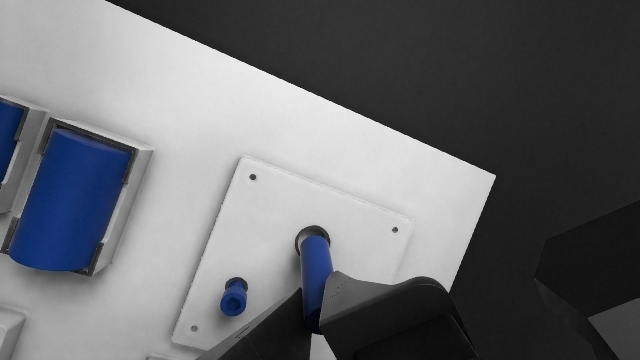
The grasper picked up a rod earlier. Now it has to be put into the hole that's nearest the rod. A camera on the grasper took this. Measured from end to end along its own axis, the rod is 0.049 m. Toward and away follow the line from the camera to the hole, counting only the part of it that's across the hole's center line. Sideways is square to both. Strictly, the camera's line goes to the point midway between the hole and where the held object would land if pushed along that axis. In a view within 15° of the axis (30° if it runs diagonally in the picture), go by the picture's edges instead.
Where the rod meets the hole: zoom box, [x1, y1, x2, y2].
[250, 220, 370, 340]
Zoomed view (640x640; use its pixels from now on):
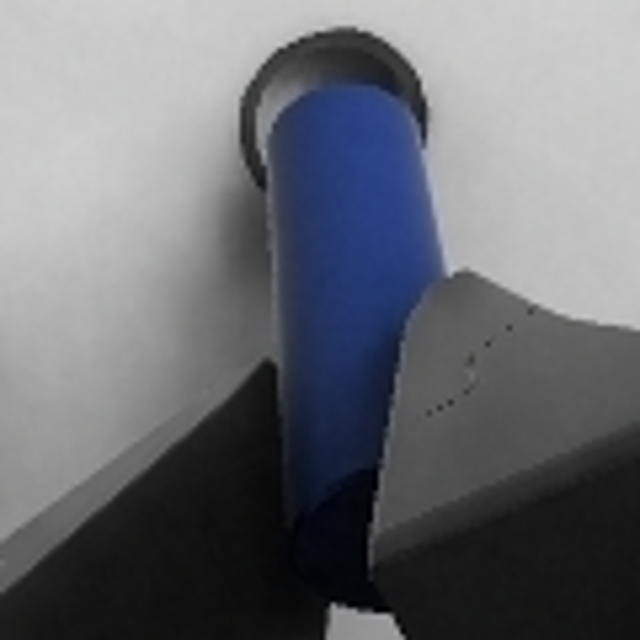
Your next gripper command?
Swing the rod's tail end 12.6° to the right and 15.9° toward the viewer, pivoting on its leading end. Then slide it straight in.
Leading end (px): (343, 144)
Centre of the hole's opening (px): (334, 122)
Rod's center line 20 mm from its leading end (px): (360, 279)
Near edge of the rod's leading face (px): (308, 88)
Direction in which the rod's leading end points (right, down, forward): [-0.10, -0.42, 0.90]
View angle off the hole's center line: 19.4°
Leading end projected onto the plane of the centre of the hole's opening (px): (331, 121)
